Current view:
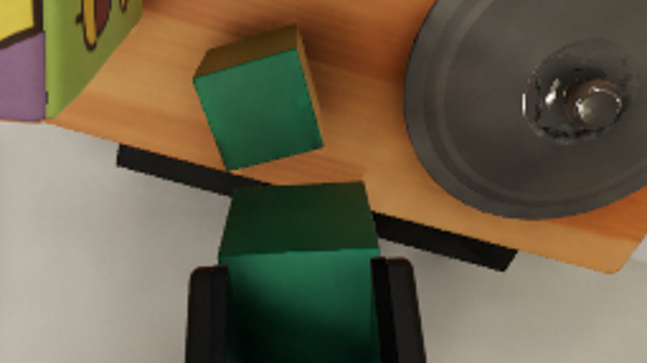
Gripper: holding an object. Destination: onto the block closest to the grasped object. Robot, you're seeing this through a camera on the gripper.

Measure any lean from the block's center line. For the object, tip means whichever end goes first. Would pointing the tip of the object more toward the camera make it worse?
No
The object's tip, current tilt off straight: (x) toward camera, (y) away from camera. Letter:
y
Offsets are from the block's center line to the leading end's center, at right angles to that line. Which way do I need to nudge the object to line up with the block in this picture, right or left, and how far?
Left, 13 mm
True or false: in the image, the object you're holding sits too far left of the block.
False
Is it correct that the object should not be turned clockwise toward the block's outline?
Yes
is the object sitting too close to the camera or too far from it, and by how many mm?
too far from the camera, 17 mm
